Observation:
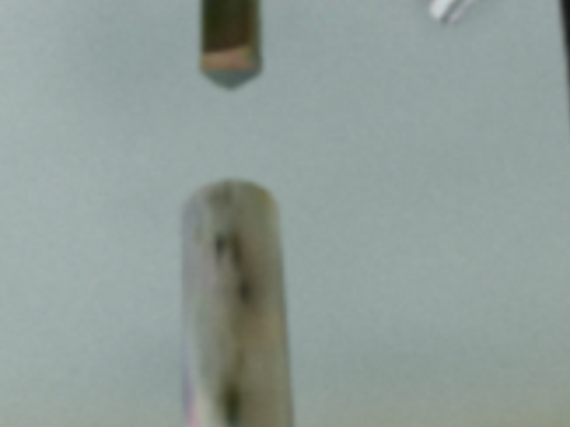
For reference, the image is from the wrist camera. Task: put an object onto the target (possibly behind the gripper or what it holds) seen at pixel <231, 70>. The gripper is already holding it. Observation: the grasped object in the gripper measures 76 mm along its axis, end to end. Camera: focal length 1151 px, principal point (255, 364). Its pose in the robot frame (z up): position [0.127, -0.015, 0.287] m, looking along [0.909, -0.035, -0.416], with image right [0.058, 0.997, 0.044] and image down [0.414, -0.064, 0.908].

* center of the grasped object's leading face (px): (230, 214)
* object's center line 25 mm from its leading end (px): (236, 378)
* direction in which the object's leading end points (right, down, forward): [-0.04, -0.82, 0.57]
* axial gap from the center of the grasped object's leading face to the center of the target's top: 20.0 mm
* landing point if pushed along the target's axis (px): (225, 86)
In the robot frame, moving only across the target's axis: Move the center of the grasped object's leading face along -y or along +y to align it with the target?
+y
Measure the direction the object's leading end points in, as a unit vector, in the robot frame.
[0.18, -0.01, -0.98]
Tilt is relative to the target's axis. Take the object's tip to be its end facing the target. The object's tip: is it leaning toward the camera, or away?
away
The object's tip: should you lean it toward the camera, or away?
toward
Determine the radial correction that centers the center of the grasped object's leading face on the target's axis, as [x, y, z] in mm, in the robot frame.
[-3.0, 1.1, 0.0]
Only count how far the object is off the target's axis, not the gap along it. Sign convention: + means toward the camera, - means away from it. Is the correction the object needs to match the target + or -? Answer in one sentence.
The correction is +.
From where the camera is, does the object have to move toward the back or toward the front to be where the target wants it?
front
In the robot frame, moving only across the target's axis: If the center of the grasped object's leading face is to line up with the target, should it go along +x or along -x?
-x
